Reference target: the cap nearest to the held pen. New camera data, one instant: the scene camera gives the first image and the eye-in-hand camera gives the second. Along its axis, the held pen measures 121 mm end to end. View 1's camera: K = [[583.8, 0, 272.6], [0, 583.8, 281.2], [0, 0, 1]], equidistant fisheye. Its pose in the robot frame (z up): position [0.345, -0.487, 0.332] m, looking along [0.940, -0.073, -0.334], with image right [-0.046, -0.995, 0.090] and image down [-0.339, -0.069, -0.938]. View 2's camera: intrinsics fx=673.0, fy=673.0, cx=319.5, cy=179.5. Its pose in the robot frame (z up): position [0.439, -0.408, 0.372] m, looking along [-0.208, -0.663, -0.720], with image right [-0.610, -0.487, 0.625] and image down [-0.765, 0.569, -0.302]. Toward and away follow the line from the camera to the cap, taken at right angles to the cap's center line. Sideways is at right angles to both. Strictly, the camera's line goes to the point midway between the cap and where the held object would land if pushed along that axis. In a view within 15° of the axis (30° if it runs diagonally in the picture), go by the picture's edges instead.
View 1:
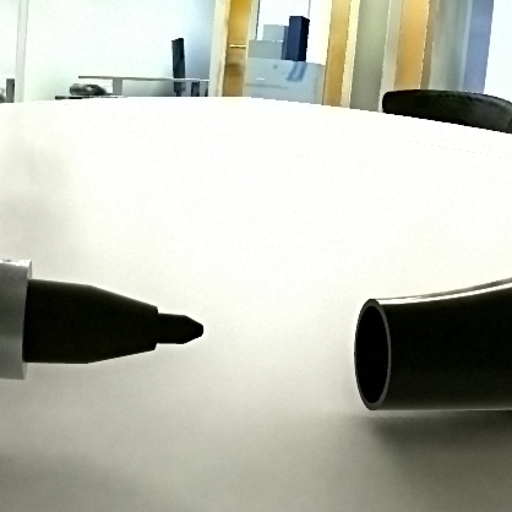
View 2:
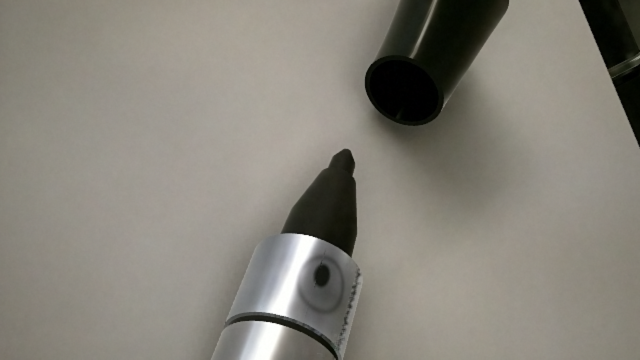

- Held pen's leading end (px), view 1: (204, 330)
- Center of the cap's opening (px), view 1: (371, 354)
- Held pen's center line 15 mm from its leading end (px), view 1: (93, 324)
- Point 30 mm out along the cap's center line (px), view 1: (150, 354)
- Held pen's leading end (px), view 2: (347, 150)
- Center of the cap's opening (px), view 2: (403, 91)
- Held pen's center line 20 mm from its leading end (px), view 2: (314, 248)
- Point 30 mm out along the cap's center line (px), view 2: (335, 199)
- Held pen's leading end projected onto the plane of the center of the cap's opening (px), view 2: (398, 72)
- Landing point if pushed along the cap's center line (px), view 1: (365, 331)
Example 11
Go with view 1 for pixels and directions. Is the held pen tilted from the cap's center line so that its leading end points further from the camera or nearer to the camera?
Further
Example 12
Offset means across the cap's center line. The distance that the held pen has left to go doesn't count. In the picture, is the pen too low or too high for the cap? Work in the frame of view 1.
It's too high in the picture.
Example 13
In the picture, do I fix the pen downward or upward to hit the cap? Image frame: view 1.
Fix it downward in the picture.
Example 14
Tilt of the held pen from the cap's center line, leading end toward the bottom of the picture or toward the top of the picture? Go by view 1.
Down
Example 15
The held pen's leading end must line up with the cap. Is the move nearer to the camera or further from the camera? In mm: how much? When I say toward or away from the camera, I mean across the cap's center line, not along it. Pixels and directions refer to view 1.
2.4 mm nearer
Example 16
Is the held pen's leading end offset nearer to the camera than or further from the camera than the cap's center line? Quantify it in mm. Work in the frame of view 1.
2.4 mm further
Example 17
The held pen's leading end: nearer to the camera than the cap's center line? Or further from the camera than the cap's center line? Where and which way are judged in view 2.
Nearer
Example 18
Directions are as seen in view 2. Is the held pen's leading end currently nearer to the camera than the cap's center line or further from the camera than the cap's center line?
Nearer
